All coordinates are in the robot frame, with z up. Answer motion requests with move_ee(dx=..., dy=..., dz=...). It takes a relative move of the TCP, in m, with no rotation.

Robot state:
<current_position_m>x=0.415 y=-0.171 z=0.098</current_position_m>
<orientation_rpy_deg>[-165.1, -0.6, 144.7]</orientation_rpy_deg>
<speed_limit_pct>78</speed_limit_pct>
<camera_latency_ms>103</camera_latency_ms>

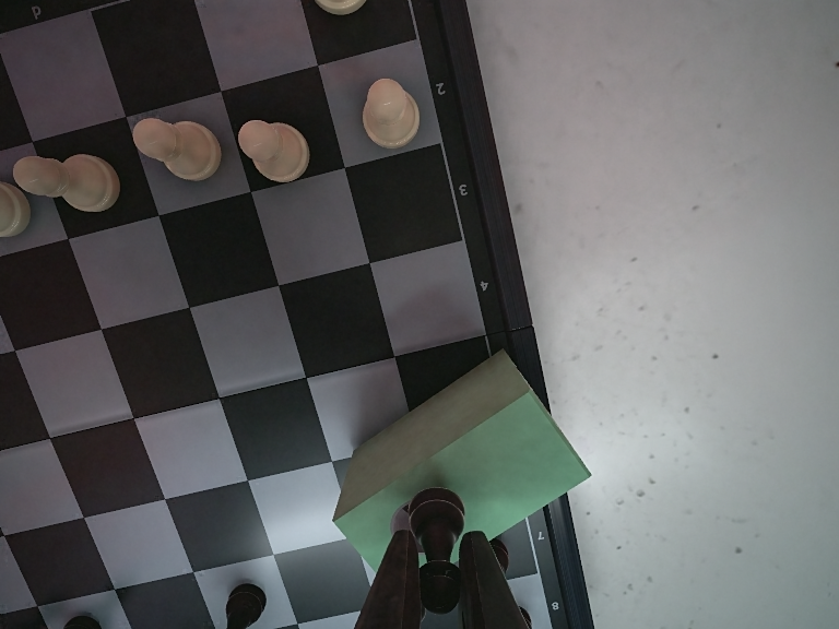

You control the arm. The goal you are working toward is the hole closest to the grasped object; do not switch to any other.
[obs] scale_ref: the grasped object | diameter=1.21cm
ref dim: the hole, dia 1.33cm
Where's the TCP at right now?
x=0.415 y=-0.171 z=0.098

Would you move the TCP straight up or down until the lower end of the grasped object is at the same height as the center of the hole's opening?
move_ee(dx=0.000, dy=0.000, dz=-0.006)

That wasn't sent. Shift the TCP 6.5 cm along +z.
move_ee(dx=0.000, dy=0.000, dz=0.065)
